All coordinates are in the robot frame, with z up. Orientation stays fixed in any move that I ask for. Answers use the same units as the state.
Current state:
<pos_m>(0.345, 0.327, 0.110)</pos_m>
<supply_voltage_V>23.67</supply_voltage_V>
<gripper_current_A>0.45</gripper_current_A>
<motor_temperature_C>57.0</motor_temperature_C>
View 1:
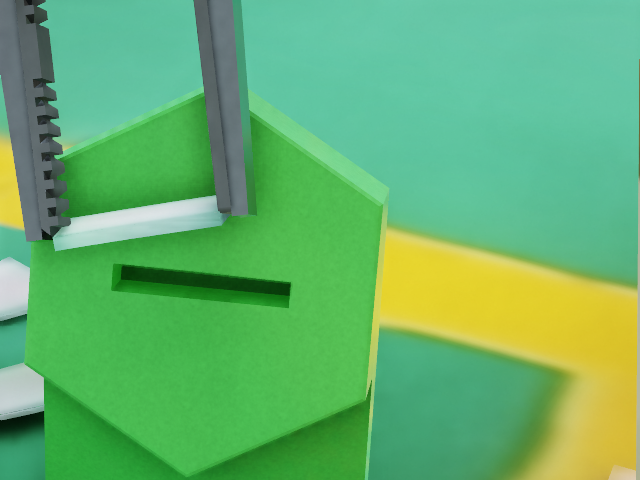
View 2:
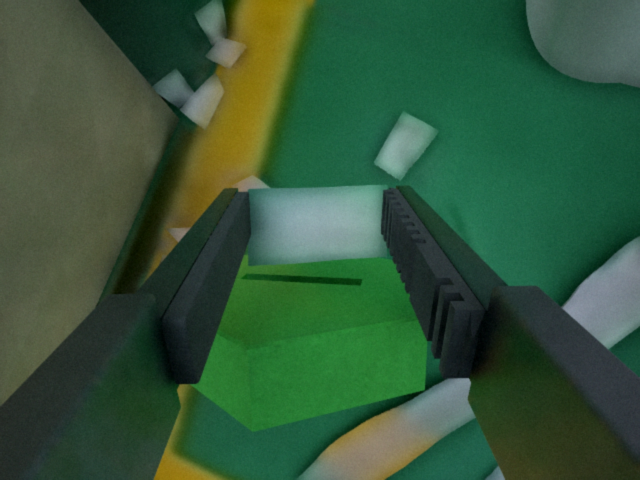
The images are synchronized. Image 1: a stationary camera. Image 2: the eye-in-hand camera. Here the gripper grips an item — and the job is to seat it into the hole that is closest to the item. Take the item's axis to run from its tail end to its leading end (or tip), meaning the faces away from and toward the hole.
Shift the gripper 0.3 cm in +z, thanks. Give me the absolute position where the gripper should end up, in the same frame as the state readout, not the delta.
(0.345, 0.327, 0.113)
